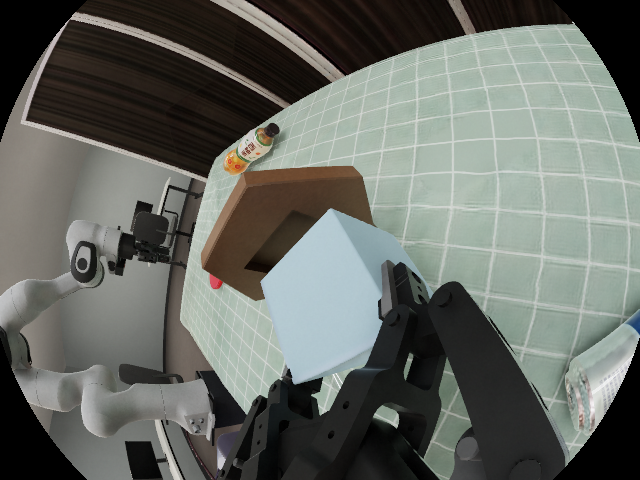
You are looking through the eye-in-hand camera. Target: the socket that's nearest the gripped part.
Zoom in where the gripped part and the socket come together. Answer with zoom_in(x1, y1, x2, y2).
zoom_in(130, 60, 470, 400)
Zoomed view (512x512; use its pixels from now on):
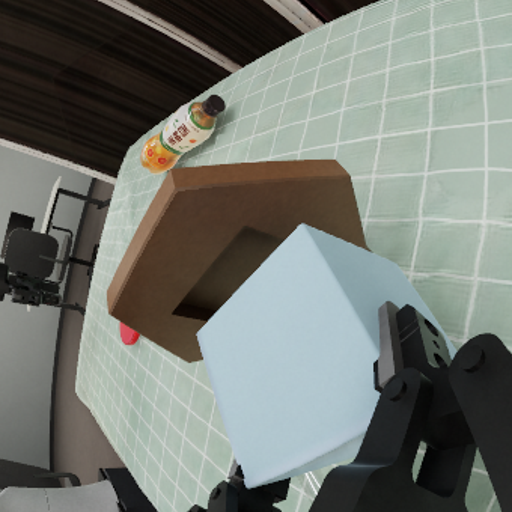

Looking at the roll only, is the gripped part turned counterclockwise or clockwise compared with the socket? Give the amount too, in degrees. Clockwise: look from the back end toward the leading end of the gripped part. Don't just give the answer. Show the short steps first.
Across its leading end, its midline runs from x=255, y=343 to x=354, y=244
Matched to the socket, that would run from x=254, y=343 to x=355, y=244
So it's rolled about 1° counterclockwise
Final answer: Counterclockwise, 1°

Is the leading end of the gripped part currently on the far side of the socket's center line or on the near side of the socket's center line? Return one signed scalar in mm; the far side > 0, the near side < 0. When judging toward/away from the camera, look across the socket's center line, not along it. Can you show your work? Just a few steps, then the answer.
Leading end at x=299, y=299, socket at x=253, y=288
Gap along the axis ≈ 36.2 mm
Pushed straight in, it lands at x=271, y=244
Its miss has a component of 31.3 px to the near side
Scale that way ≈ 1.18 px/mm
Offset = 31.3 / 1.18 = 26.5 mm
Final answer: -26.5

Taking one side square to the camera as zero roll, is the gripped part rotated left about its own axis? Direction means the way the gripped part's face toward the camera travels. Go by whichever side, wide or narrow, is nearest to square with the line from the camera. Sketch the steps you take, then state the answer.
Across its leading end, its midline runs from x=255, y=343 to x=354, y=244
Square to the camera, that would run from x=229, y=333 to x=370, y=263
So it's rolled about 34° left
Final answer: Yes
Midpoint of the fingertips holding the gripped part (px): x=331, y=380
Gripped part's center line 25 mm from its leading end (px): x=323, y=346
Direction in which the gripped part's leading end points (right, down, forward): [-0.36, -0.73, 0.58]
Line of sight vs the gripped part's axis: 60°
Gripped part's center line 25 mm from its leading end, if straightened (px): x=324, y=345
